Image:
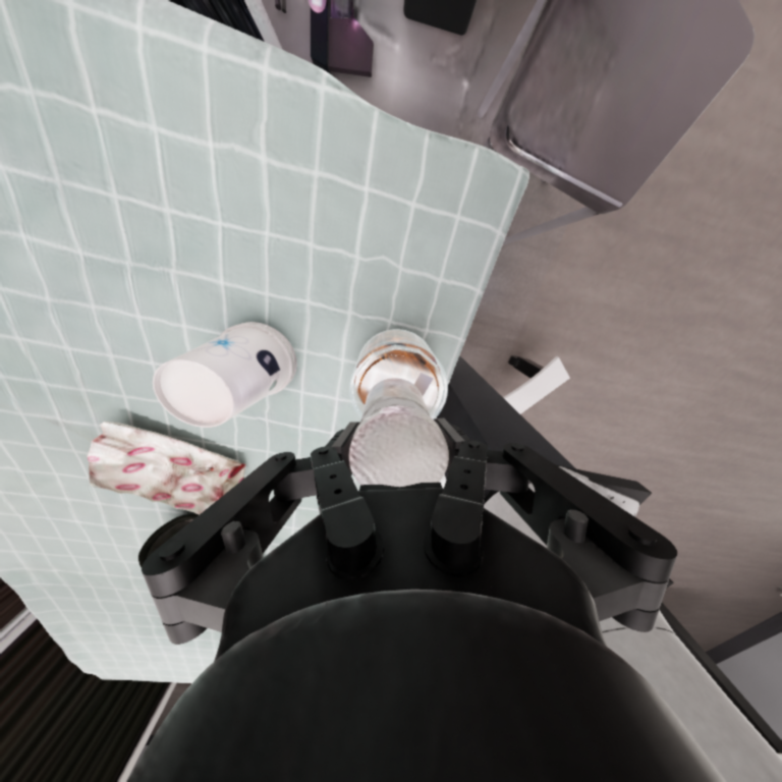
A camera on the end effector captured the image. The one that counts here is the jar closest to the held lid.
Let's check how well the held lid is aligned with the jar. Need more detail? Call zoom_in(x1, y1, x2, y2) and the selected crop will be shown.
zoom_in(330, 370, 470, 510)
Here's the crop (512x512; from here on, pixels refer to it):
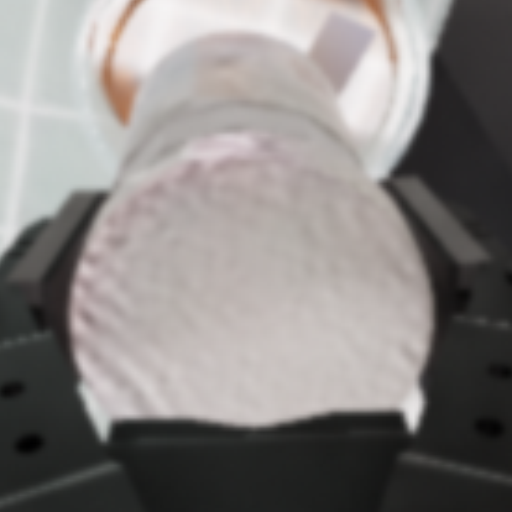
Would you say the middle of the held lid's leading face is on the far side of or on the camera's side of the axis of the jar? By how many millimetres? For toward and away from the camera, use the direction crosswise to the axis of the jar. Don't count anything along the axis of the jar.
3 mm to the camera's side
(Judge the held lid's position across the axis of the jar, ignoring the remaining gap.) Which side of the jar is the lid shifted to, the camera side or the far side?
The camera side, 3 mm.
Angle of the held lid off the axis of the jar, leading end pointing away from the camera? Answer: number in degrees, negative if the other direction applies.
8
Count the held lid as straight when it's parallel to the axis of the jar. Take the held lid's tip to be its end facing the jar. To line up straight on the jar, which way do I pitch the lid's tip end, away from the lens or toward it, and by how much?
Toward the lens, 8°
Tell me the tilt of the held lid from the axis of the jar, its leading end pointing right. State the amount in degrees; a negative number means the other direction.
1
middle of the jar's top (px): (243, 244)
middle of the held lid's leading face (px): (248, 289)
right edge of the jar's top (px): (378, 235)
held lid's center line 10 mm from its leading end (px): (250, 325)
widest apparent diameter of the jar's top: 267 px
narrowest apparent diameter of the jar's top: 218 px
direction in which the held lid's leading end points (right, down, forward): [0.00, -0.29, 0.96]
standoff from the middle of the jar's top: 16 mm
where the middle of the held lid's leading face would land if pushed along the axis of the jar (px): (244, 230)
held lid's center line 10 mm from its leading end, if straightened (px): (252, 333)
